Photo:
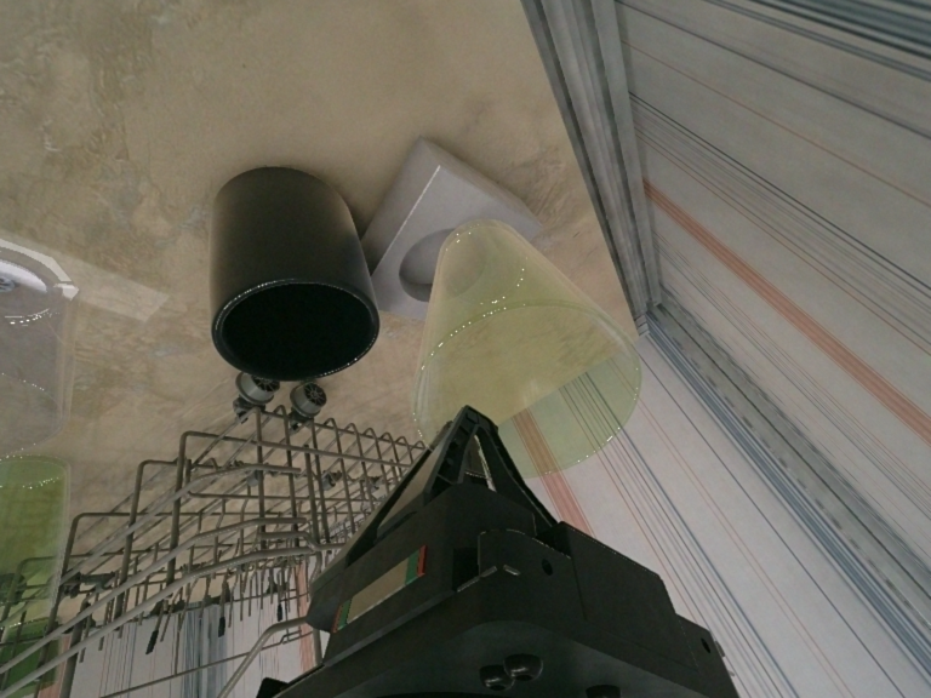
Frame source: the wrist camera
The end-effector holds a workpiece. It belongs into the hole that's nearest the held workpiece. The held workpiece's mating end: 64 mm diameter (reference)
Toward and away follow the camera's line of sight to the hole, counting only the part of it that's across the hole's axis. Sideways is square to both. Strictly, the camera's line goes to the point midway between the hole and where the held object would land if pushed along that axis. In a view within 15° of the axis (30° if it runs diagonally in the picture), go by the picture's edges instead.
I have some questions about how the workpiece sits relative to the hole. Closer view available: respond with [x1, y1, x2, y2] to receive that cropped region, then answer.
[370, 150, 790, 570]
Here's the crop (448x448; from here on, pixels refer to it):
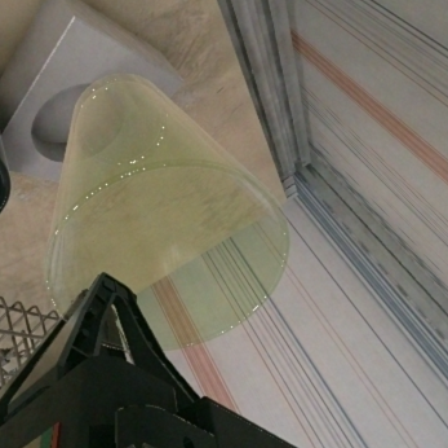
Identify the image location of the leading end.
x=120, y=122
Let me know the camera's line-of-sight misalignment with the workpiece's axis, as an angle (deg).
21°
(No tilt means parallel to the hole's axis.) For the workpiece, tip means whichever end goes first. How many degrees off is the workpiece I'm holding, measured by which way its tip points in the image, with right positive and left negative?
6°
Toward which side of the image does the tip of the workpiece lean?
Right
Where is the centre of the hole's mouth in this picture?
x=79, y=126
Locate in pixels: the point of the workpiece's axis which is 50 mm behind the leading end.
x=131, y=156
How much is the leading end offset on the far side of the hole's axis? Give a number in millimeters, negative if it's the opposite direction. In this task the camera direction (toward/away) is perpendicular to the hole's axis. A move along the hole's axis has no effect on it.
-7.0
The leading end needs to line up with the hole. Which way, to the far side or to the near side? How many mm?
far side, 7.0 mm
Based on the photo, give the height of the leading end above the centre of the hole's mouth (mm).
22.1 mm
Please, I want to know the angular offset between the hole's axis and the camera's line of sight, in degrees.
45°
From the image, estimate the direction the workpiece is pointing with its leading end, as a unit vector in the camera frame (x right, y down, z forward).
[-0.07, -0.54, 0.84]
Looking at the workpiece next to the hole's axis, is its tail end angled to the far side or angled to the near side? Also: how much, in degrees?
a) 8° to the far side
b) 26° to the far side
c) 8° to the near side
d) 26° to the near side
d
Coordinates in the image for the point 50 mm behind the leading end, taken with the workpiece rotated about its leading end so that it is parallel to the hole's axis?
x=154, y=179
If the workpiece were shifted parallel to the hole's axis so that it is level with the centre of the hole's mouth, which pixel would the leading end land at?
x=108, y=101
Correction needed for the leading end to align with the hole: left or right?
left
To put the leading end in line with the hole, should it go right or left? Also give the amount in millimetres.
left, 24.8 mm
